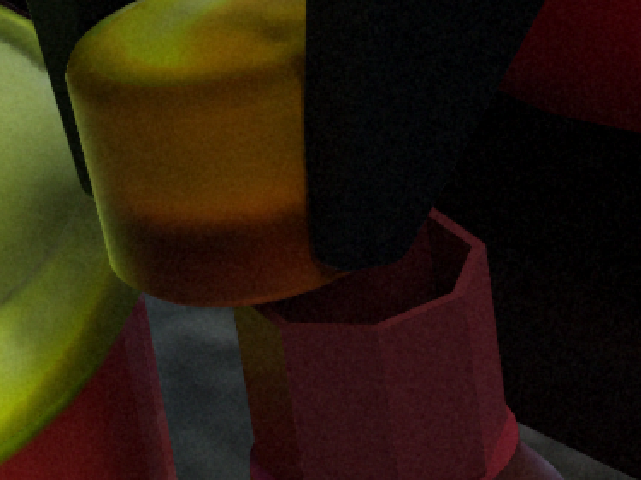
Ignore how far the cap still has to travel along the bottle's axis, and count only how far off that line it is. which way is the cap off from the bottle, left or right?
left
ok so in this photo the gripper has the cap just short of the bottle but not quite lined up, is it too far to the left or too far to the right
too far to the left
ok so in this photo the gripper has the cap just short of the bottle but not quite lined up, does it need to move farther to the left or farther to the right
farther to the right
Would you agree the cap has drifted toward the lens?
No
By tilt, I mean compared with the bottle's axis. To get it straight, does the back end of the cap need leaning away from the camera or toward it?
Toward the camera
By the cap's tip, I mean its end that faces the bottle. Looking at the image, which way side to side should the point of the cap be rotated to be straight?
Left
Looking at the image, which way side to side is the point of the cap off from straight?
Right
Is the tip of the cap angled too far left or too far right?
Too far right
